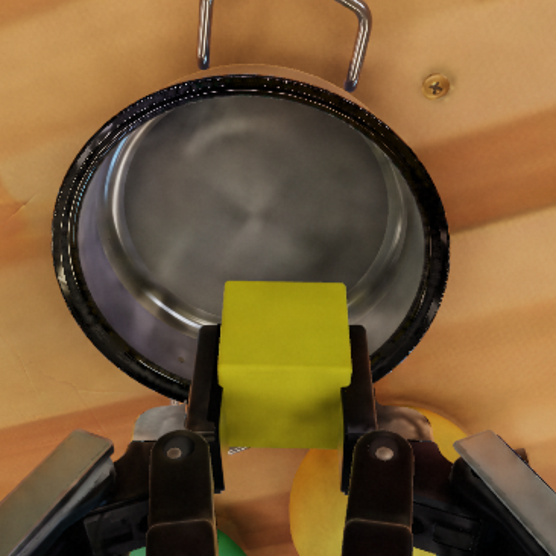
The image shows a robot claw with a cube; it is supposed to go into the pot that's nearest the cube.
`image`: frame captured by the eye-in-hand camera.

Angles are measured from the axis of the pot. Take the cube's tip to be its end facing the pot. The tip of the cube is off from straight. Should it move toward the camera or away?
away
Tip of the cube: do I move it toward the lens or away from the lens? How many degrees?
Away from the lens, 7°
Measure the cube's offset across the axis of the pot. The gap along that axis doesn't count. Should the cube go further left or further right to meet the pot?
left
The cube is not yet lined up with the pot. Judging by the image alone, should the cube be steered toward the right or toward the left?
Toward the left
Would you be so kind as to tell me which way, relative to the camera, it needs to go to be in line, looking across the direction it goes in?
Toward the camera
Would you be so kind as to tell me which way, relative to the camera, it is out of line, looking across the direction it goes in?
Away from the camera
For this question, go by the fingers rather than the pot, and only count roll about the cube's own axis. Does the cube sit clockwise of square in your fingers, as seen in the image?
Yes
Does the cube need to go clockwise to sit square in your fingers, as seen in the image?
No
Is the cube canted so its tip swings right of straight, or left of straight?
Left
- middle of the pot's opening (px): (249, 272)
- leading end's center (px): (283, 322)
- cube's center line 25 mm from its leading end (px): (283, 397)
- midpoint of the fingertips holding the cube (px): (283, 348)
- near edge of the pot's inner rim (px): (259, 83)
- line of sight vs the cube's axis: 44 degrees
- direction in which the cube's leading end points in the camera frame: [0.02, -0.72, 0.70]
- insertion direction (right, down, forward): [0.04, -0.62, 0.78]
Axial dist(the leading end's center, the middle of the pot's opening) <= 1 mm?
no
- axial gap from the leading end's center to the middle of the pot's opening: 7.1 mm
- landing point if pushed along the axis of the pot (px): (284, 306)
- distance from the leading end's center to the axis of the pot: 13.8 mm
